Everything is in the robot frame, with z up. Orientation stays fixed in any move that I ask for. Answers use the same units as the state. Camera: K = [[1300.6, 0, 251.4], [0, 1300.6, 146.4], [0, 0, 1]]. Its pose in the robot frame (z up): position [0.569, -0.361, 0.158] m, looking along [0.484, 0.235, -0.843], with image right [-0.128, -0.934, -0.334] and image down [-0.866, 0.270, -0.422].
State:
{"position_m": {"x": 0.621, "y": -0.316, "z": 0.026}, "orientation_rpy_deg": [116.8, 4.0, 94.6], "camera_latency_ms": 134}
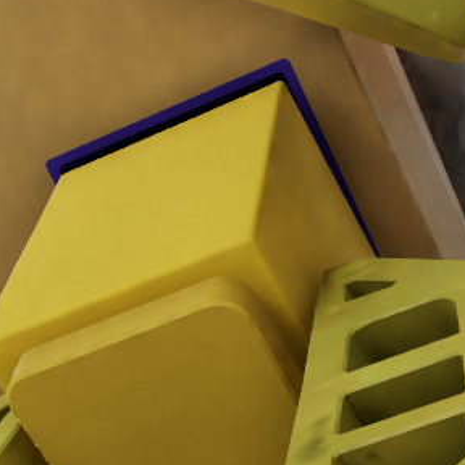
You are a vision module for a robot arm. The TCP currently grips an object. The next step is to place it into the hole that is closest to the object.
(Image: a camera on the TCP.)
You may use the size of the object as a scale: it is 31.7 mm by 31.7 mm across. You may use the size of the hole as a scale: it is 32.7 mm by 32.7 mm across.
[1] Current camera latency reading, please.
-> 134 ms
